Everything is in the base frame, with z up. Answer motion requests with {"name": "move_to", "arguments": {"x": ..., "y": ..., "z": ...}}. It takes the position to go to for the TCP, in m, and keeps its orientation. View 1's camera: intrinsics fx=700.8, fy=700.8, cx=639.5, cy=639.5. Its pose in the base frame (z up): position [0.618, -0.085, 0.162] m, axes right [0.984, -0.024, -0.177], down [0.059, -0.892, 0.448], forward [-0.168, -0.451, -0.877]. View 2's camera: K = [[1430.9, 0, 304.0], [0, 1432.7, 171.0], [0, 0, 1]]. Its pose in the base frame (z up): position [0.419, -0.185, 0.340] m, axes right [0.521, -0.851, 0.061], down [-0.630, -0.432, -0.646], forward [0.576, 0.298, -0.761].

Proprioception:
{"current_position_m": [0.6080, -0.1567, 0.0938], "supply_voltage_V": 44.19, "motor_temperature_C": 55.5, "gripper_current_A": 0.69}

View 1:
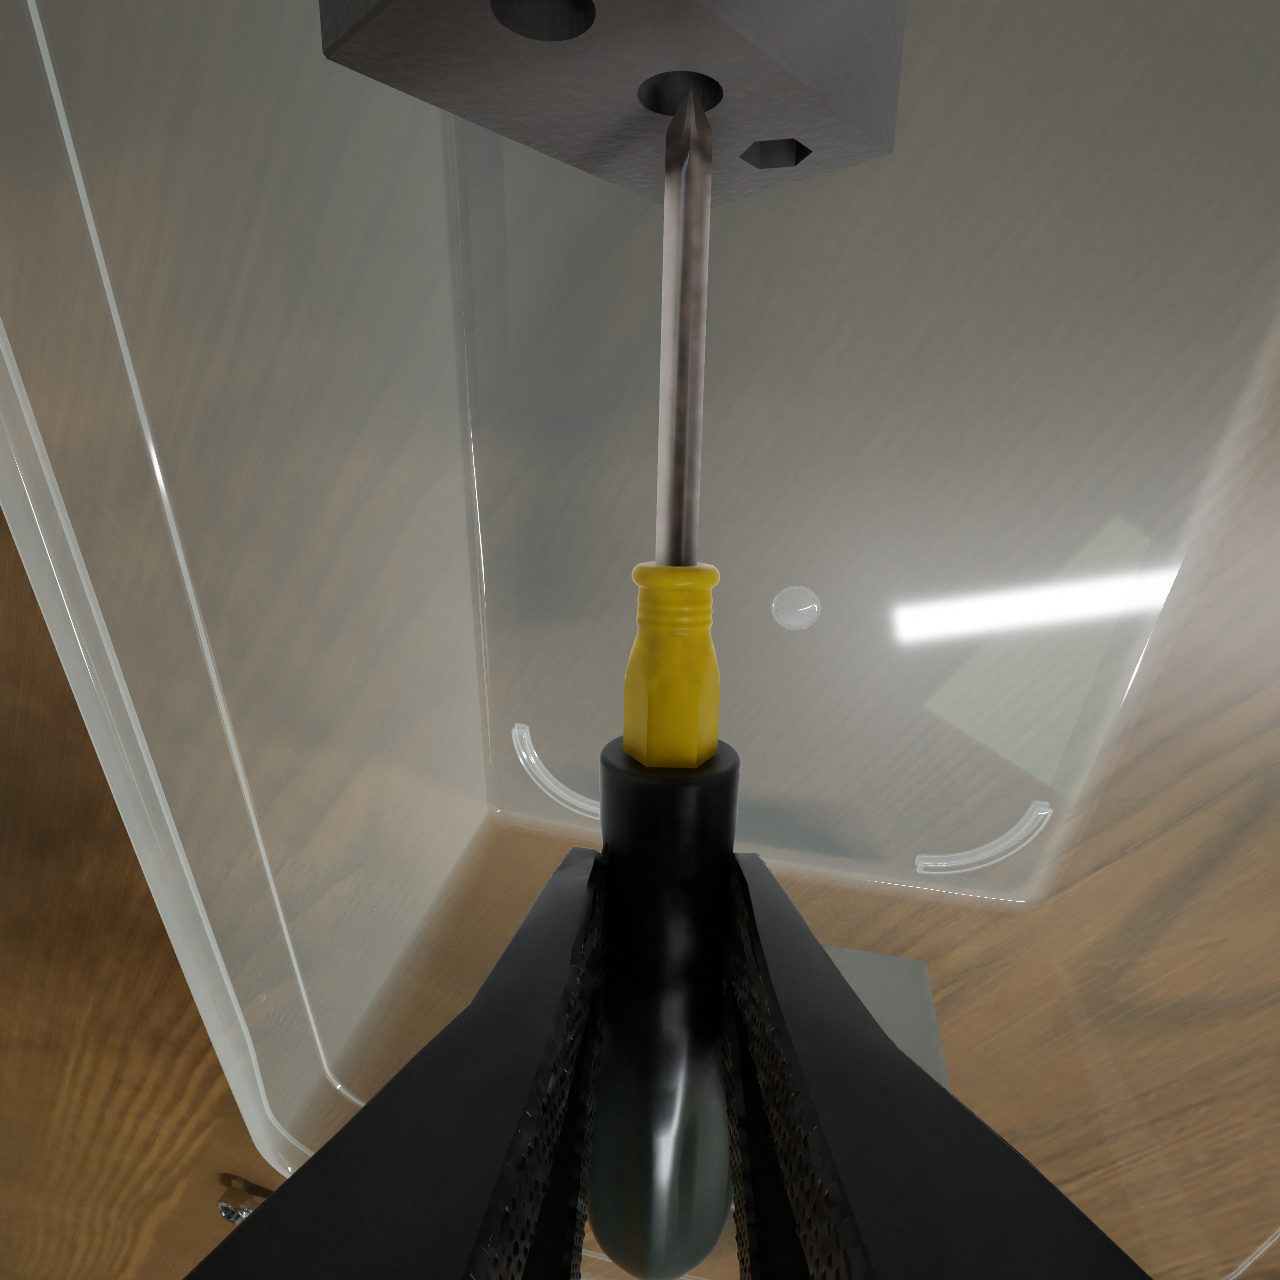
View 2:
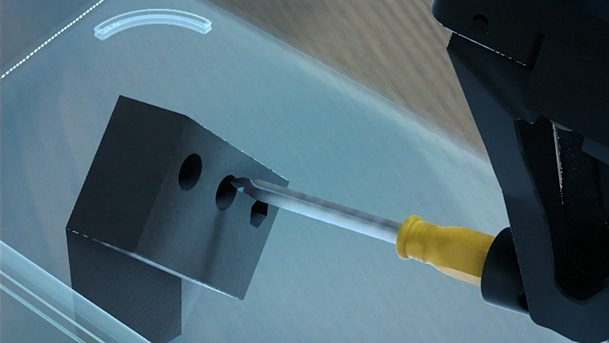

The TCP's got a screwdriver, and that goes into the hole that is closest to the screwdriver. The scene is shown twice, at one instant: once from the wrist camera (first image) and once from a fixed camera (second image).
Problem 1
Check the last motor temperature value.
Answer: 55.5 C
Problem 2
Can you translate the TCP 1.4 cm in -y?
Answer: {"name": "move_to", "arguments": {"x": 0.6080, "y": -0.1707, "z": 0.0938}}
